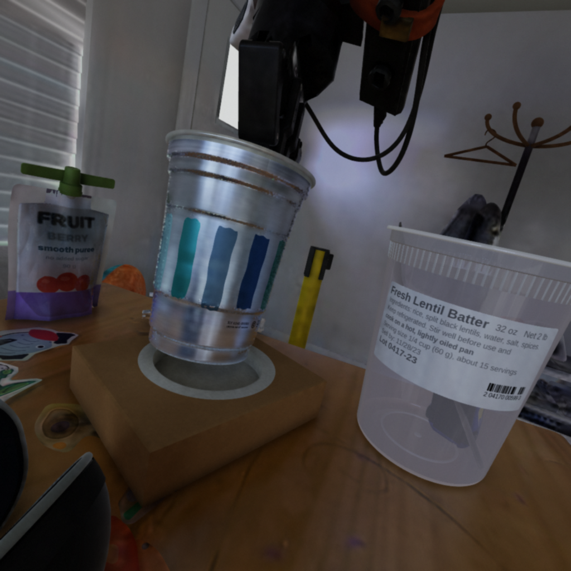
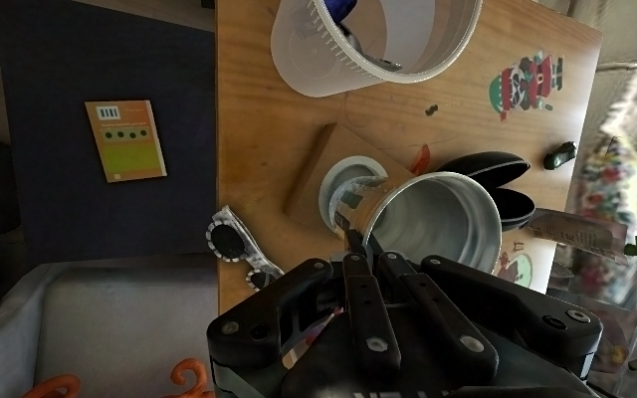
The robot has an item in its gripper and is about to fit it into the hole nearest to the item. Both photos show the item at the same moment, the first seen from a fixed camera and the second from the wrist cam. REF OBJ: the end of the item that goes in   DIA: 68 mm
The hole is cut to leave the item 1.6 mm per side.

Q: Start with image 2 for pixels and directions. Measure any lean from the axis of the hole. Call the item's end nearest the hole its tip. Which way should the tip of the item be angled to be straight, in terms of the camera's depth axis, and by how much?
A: Toward the camera, 8°
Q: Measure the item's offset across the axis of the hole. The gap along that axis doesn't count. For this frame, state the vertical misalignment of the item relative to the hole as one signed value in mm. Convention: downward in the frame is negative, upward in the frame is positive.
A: -9.6 mm
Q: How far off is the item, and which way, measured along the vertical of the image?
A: 9.6 mm toward the bottom
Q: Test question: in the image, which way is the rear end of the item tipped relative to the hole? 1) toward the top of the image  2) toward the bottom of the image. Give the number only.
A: 2
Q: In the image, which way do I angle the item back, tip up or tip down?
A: Tip down
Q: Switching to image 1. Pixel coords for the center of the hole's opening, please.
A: (210, 360)
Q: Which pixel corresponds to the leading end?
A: (199, 346)
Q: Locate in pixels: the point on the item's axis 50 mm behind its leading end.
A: (217, 274)
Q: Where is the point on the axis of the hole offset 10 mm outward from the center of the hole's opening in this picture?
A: (212, 346)
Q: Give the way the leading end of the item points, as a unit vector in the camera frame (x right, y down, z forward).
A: [-0.25, 0.97, 0.07]
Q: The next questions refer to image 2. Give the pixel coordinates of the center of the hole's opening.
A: (357, 197)
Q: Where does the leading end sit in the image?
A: (358, 207)
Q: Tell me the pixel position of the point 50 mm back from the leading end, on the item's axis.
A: (380, 220)
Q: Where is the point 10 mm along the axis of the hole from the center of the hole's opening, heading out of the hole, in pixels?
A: (361, 199)
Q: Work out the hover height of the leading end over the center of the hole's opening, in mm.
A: 6.6 mm
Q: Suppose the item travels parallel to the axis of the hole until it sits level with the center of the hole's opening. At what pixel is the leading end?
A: (355, 206)
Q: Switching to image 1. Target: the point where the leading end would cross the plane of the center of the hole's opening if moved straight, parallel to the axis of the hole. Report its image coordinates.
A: (198, 355)
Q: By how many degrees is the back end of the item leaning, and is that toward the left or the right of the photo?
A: 4°, toward the right.
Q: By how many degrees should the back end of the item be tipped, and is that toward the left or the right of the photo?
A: 4°, toward the left.
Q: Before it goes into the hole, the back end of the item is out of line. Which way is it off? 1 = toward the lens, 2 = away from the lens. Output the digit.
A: 2
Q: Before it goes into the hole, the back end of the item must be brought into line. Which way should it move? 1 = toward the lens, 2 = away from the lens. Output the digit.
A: 1
